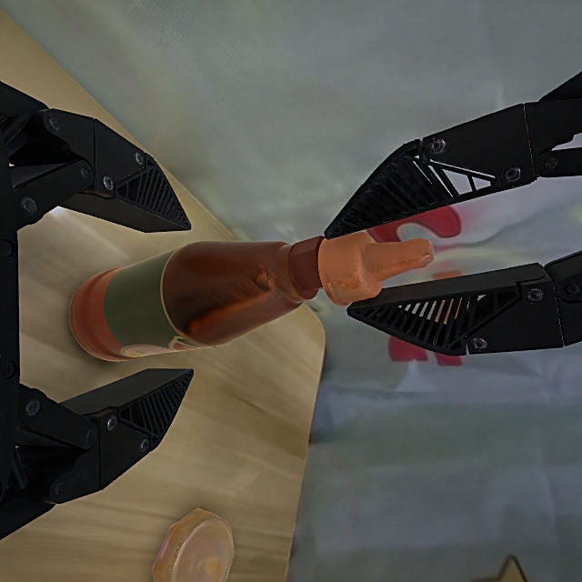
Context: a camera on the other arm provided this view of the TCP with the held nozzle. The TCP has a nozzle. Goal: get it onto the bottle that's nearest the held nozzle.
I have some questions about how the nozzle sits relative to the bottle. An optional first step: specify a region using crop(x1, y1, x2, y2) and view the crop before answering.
crop(240, 190, 430, 380)
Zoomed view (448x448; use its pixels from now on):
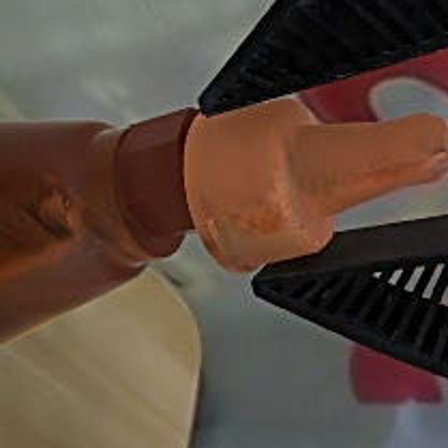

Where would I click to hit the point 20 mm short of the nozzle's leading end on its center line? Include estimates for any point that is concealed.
[323, 171]

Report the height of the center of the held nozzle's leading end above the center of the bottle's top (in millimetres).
2.8

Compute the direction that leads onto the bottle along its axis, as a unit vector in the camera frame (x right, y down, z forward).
[-0.80, 0.17, 0.57]

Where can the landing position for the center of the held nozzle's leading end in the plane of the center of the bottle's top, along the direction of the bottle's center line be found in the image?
[212, 194]

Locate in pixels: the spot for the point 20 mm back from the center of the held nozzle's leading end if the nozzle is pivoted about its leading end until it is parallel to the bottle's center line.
[322, 169]

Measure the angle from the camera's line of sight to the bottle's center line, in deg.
62

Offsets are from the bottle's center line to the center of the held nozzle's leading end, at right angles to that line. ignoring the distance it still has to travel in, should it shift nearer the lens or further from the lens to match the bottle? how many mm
further from the lens, 2.2 mm

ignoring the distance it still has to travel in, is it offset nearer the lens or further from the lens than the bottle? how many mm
nearer the lens, 2.2 mm

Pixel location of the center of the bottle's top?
[211, 167]

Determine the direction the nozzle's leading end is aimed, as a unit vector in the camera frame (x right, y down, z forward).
[-0.82, 0.16, 0.55]

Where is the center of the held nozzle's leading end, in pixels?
[224, 191]

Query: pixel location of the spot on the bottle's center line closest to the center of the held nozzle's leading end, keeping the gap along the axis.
[223, 164]

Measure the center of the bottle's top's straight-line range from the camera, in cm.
16.3 cm

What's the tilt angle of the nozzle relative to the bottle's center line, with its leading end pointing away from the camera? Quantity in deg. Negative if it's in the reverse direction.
-1

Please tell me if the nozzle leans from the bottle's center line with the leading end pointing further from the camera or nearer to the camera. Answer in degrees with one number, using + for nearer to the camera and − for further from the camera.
1

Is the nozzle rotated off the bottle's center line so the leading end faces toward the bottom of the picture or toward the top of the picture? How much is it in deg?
1 degree up

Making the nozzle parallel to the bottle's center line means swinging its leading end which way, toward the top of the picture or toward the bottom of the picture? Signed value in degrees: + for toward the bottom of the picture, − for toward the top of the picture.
1
